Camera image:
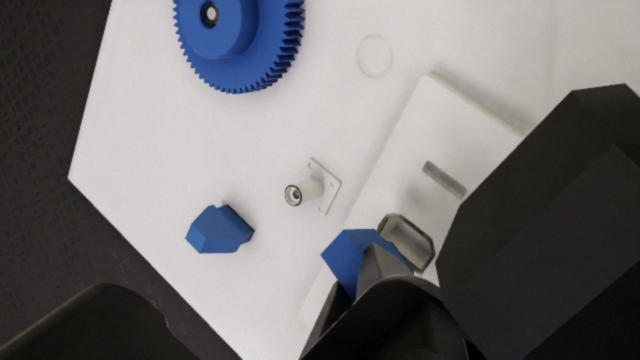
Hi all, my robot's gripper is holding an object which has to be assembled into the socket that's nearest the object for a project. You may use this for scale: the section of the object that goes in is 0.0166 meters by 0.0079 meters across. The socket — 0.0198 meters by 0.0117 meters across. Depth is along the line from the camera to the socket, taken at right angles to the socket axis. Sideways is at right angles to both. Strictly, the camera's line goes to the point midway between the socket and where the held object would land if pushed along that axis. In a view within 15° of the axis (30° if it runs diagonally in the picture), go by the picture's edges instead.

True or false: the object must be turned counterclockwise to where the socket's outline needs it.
True

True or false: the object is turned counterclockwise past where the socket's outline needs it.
False

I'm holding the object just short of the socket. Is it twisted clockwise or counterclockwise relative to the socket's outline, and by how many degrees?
Clockwise, 9 degrees.

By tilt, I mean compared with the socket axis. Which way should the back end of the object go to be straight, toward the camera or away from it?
Away from the camera, by 7°.

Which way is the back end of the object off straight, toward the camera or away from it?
Toward the camera, by 7°.

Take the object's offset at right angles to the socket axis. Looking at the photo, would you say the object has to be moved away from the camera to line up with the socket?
Yes

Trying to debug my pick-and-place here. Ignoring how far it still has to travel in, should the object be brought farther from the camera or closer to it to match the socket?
Farther

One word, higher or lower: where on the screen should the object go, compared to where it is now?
higher

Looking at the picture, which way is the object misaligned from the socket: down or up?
Down

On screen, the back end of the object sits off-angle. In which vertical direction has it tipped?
Up
